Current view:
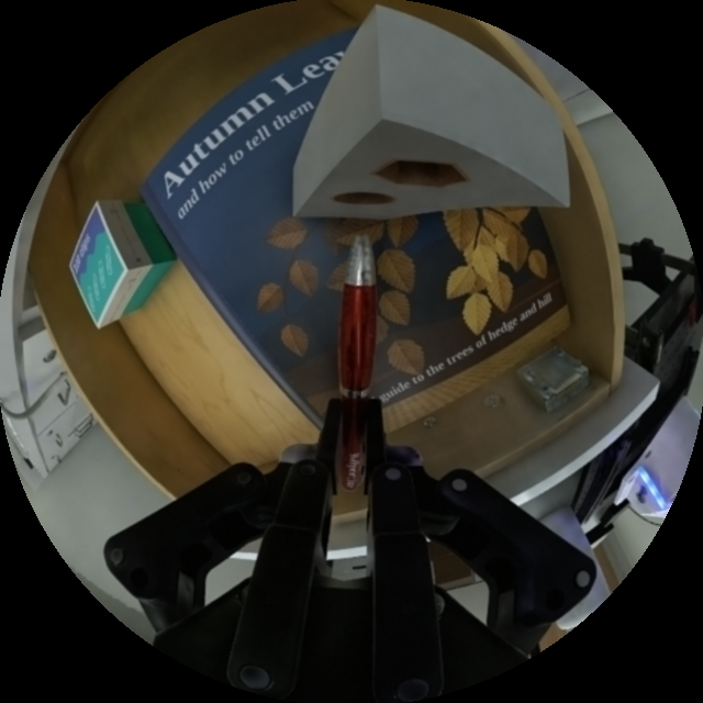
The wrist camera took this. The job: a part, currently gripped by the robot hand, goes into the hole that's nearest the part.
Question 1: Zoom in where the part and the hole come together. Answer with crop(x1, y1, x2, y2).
crop(230, 120, 450, 340)
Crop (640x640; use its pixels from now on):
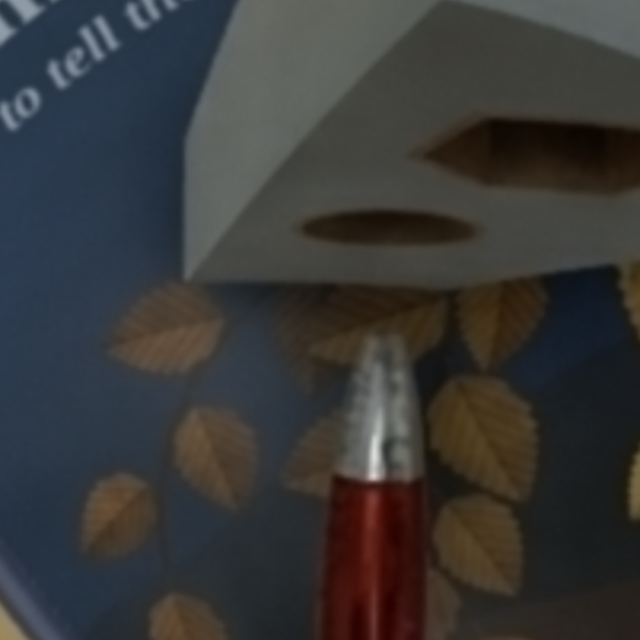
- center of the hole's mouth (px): (388, 229)
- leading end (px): (384, 333)
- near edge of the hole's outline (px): (389, 211)
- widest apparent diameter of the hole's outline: 175 px
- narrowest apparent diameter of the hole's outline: 33 px
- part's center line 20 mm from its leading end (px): (376, 514)
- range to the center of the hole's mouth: 7.3 cm
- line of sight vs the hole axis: 78°
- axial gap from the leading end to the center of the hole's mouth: 10.4 mm
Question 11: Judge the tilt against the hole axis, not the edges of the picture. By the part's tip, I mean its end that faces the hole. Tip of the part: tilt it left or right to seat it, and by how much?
Left by 2°
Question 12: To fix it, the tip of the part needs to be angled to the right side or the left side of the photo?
It needs to be angled to the left side.
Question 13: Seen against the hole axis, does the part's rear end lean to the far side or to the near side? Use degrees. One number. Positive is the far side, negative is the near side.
5
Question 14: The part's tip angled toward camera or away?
toward
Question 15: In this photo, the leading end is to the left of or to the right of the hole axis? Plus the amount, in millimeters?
left, 0.4 mm
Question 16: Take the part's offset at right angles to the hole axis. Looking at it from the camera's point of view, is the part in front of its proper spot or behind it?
behind
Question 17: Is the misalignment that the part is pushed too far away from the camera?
Yes
